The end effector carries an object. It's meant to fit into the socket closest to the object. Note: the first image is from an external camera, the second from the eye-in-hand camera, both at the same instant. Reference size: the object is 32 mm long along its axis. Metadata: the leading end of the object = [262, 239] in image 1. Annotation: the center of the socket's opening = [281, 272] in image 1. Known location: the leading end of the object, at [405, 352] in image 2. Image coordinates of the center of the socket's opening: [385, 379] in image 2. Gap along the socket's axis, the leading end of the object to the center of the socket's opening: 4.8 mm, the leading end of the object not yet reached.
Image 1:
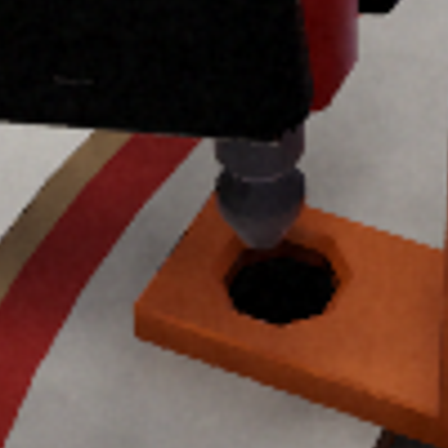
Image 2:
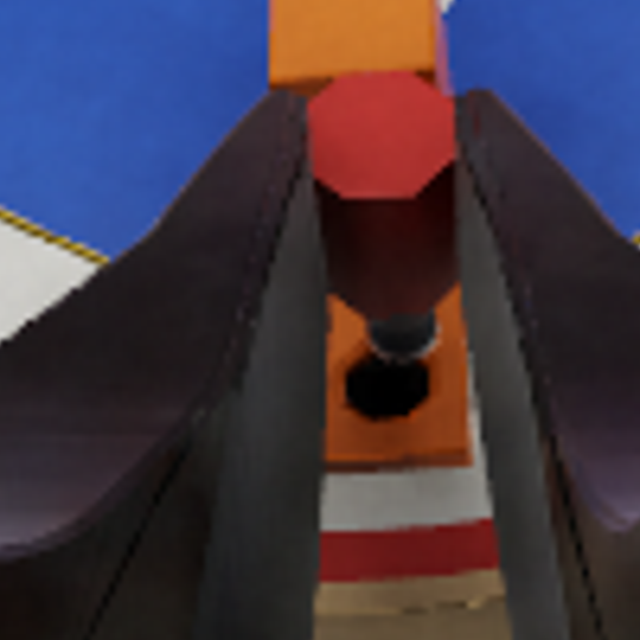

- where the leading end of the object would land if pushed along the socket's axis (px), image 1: [263, 292]
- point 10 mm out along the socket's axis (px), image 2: [374, 317]
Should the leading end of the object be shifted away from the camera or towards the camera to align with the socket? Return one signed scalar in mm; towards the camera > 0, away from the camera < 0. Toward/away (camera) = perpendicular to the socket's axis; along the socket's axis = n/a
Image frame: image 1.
-2
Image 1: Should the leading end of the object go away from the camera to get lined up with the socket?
yes
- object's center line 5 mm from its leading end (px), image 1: [260, 182]
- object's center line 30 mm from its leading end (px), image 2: [378, 144]
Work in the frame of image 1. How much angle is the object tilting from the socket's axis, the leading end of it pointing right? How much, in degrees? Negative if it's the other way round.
1
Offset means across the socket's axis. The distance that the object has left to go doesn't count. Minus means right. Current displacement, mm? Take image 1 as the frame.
1 mm
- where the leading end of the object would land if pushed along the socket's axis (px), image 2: [410, 381]
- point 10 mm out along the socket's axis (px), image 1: [281, 161]
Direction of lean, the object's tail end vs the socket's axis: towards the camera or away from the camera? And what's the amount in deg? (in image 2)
towards, 1°
